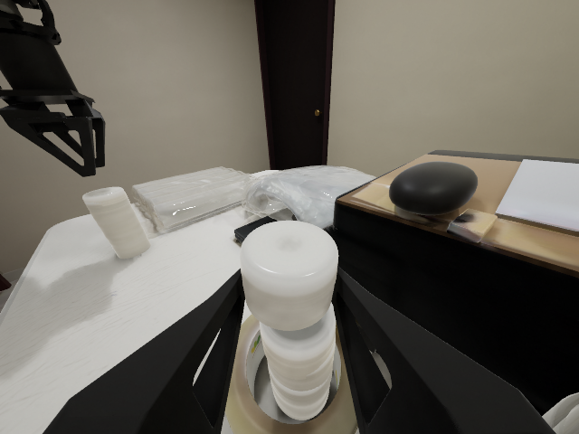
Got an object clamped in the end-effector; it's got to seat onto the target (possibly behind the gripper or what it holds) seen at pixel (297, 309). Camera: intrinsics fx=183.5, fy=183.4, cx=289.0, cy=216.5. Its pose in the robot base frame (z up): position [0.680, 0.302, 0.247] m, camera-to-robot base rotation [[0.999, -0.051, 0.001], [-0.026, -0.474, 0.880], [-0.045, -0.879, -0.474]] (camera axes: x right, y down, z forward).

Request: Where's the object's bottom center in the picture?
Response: [288, 286]

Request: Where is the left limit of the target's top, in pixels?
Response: [260, 311]

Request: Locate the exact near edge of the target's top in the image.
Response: [299, 349]

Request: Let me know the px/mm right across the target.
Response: 1.5

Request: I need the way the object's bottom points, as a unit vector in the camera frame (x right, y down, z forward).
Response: [-0.01, 0.87, 0.49]

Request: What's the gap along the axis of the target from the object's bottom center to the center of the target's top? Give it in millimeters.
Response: 22 mm

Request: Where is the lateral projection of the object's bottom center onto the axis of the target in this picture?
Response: [296, 286]

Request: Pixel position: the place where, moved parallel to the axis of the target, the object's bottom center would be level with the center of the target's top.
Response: [290, 309]

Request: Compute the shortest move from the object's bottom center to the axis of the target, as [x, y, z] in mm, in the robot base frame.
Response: [4.7, 0.0, 0.0]

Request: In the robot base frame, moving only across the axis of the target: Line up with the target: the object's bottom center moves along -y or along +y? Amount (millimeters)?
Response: 0 mm

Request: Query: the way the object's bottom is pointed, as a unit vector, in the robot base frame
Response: [-0.06, 0.02, -1.00]

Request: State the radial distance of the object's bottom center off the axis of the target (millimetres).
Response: 5
